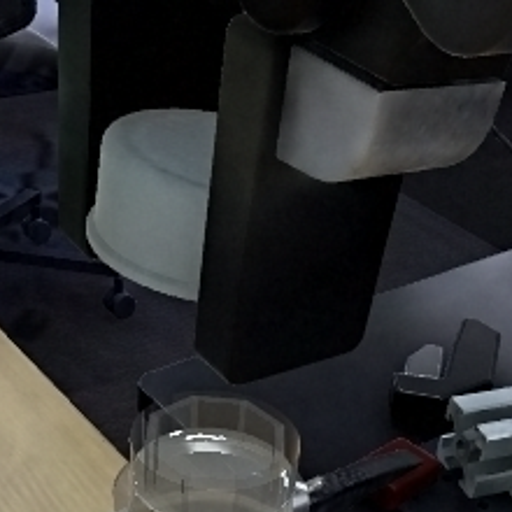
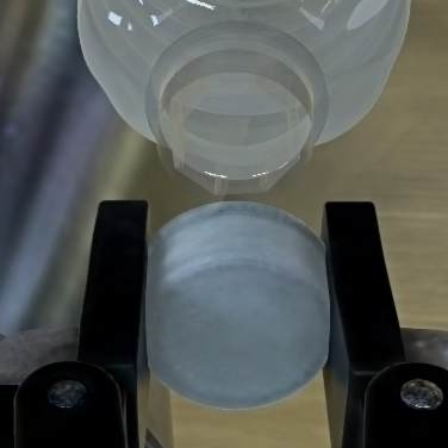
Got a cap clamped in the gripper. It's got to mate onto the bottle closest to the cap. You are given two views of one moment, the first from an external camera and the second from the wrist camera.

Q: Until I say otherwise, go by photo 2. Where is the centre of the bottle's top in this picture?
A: (234, 142)

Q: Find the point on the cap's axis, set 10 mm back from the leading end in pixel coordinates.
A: (235, 329)

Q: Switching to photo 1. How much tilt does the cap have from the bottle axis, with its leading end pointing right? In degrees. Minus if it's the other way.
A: -5

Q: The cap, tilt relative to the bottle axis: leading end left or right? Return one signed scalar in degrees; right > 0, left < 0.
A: -5

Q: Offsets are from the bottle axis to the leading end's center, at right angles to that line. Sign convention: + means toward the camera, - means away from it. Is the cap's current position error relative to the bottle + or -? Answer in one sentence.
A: The error is +.

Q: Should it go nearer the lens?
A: No

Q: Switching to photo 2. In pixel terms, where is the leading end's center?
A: (233, 286)

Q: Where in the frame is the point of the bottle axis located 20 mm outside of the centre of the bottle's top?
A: (230, 216)

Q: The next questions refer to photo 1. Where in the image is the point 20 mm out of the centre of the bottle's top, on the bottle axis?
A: (224, 314)

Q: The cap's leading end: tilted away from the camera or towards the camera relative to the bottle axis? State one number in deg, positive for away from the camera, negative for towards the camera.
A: 0

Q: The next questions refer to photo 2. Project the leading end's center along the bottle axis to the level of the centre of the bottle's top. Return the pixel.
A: (239, 164)

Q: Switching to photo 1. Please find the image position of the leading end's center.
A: (204, 247)

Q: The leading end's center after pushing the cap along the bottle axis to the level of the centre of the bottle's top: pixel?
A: (195, 447)

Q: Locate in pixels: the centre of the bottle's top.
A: (216, 435)

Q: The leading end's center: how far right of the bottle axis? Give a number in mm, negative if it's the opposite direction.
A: -3.0

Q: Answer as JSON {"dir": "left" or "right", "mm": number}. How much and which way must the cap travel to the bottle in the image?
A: {"dir": "right", "mm": 3.0}
